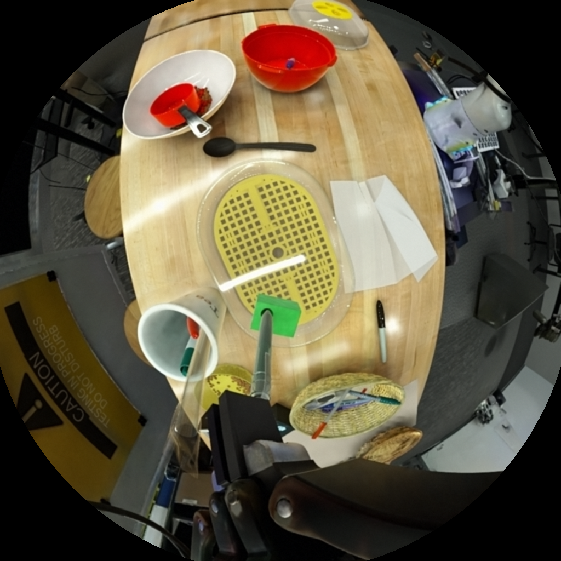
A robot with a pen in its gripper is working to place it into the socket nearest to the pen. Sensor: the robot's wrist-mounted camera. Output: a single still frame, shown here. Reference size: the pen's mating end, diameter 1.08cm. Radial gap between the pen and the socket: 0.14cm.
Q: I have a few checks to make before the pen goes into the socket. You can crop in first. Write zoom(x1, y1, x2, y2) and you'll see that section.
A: zoom(240, 260, 340, 360)
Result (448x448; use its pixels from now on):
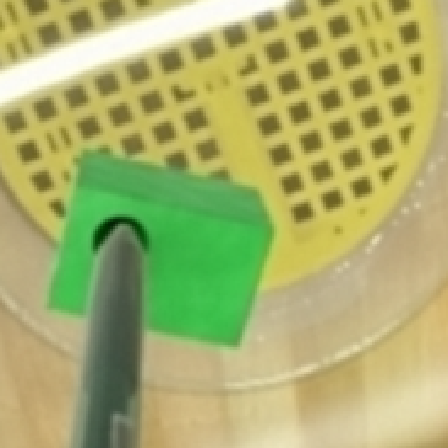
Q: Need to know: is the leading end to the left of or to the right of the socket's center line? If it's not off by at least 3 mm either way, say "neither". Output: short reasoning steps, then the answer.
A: Leading end at (124, 228), socket at (120, 242)
Gap along the axis ≈ 2.4 mm
Pushed straight in, it lands at (124, 225)
Its miss has a component of 3.2 px right
Scale that way ≈ 4.28 px/mm
Offset = 3.2 / 4.28 = 0.7 mm
=> neither
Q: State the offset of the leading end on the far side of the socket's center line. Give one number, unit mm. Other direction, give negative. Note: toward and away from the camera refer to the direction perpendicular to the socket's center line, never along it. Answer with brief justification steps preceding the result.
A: Leading end at (124, 228), socket at (120, 242)
Gap along the axis ≈ 2.4 mm
Pushed straight in, it lands at (124, 225)
Its miss has a component of 17.9 px to the near side
Scale that way ≈ 3.98 px/mm
Offset = 17.9 / 3.98 = 4.5 mm
=> -4.5
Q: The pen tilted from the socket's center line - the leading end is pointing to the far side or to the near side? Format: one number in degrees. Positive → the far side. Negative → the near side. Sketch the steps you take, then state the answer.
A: If it were straight, the pen would be seen about 21° from end-on
It's seen about 22° from end-on
Its rear end leans 22 - 21 = 1° to the far side, so its leading end points to the near side
=> -1
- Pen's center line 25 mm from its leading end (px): (120, 273)
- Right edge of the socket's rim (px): (149, 243)
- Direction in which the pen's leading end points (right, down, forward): [-0.03, -0.22, 0.97]
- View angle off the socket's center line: 22°
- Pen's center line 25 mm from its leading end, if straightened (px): (123, 273)
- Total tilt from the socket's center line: 2°
